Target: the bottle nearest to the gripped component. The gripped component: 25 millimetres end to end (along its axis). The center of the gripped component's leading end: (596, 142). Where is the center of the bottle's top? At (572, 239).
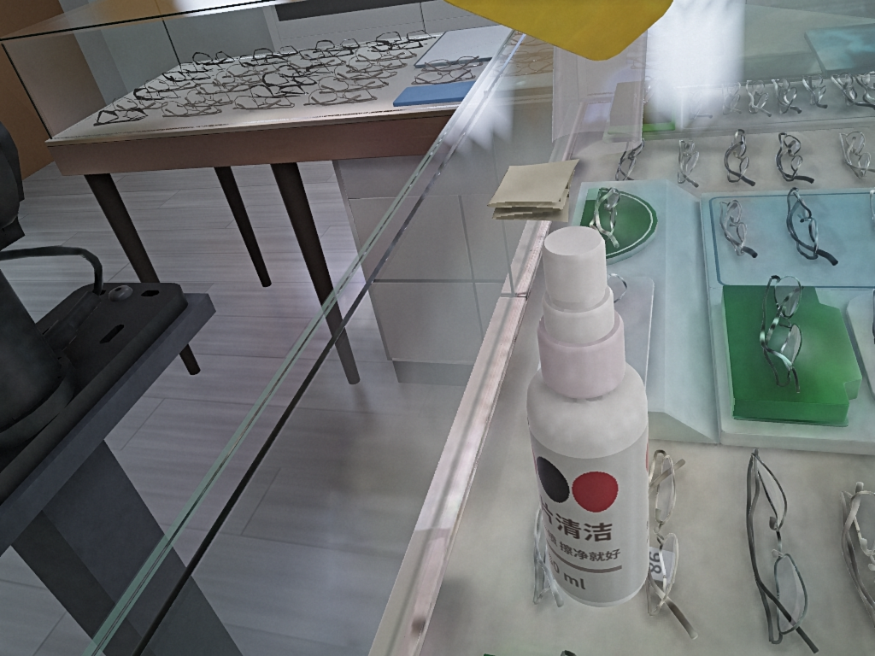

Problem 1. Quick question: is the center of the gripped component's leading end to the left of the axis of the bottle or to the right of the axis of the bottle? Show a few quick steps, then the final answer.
Bottom at (596, 142), bottle at (572, 239)
Gap along the axis ≈ 19.2 mm
Pushed straight on, it lands at (600, 231)
Its miss has a component of 27.9 px to the right
Scale that way ≈ 5.03 px/mm
Offset = 27.9 / 5.03 = 5.5 mm
=> Right
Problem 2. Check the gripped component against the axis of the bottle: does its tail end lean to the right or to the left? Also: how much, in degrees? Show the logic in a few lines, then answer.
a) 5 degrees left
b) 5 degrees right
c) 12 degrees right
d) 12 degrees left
Bottom at (596, 142)
10 mm back along its center line: (598, 87)
If it were straight, that would be at (593, 89)
The difference has a component of 4.8 px to the right
At about 5.73 px/mm, that's 4.8 / 5.73 = 0.8 mm
Its tail end leans asin(0.8 / 10) = 5° that way, so its bottom points to the left
=> b
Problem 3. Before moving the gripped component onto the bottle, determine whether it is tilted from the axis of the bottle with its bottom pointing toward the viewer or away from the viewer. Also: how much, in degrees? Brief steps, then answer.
Bottom at (596, 142)
10 mm back along its center line: (598, 87)
If it were straight, that would be at (593, 89)
The difference has a component of 2.2 px away from the viewer
At about 1.82 px/mm, that's 2.2 / 1.82 = 1.2 mm
Its tail end leans asin(1.2 / 10) = 7° that way, so its bottom points toward the viewer
=> Toward, 7 degrees
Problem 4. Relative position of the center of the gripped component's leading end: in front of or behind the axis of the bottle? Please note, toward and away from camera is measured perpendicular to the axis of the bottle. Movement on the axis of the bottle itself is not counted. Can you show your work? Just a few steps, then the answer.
Bottom at (596, 142), bottle at (572, 239)
Gap along the axis ≈ 19.2 mm
Pushed straight on, it lands at (600, 231)
Its miss has a component of 5.5 px away from the viewer
Scale that way ≈ 2.43 px/mm
Offset = 5.5 / 2.43 = 2.3 mm
=> Behind
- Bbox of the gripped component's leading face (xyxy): [552, 131, 641, 154]
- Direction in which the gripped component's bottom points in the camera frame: [0.08, 0.87, 0.49]
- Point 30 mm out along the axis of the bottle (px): (562, 93)
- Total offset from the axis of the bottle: 6.0 mm
